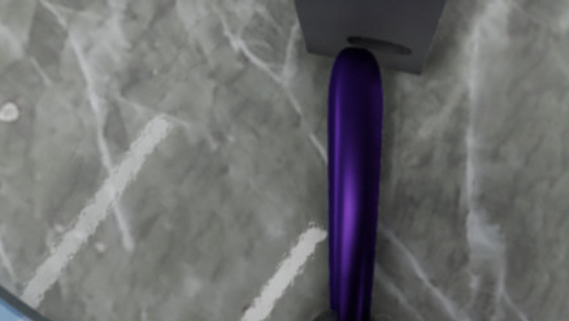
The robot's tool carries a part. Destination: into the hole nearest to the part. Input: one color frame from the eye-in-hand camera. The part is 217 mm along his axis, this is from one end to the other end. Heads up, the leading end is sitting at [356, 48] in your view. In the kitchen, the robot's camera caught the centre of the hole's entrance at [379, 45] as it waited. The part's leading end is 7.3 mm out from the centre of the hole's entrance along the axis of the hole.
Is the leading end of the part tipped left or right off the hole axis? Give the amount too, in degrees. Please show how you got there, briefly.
Leading end at [356, 48]
50 mm back along its center line: [351, 207]
If it were straight, that would be at [326, 204]
The difference has a component of 25.1 px right
At about 3.22 px/mm, that's 25.1 / 3.22 = 7.8 mm
Its tail end leans asin(7.8 / 50) = 9° that way, so its leading end points left
Answer: left, 9°

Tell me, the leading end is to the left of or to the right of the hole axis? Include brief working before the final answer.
Leading end at [356, 48], hole at [379, 45]
Gap along the axis ≈ 7.3 mm
Pushed straight in, it lands at [360, 25]
Its miss has a component of 22.3 px left
Scale that way ≈ 3.07 px/mm
Offset = 22.3 / 3.07 = 7.3 mm
Answer: left

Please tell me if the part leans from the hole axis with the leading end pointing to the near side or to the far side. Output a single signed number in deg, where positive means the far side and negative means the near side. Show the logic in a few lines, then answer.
If it were straight, the part would be seen about 68° from end-on
It's seen about 68° from end-on
Its tail end leans 68 - 68 = 0°
Answer: 0

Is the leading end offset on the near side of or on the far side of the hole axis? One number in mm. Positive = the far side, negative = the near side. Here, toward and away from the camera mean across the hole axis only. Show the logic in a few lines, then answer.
Leading end at [356, 48], hole at [379, 45]
Gap along the axis ≈ 7.3 mm
Pushed straight in, it lands at [360, 25]
Its miss has a component of 15.4 px to the near side
Scale that way ≈ 1.32 px/mm
Offset = 15.4 / 1.32 = 11.7 mm
Answer: -11.7

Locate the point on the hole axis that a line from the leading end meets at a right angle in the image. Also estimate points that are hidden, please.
[375, 66]

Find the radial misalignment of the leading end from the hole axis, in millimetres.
13.7 mm
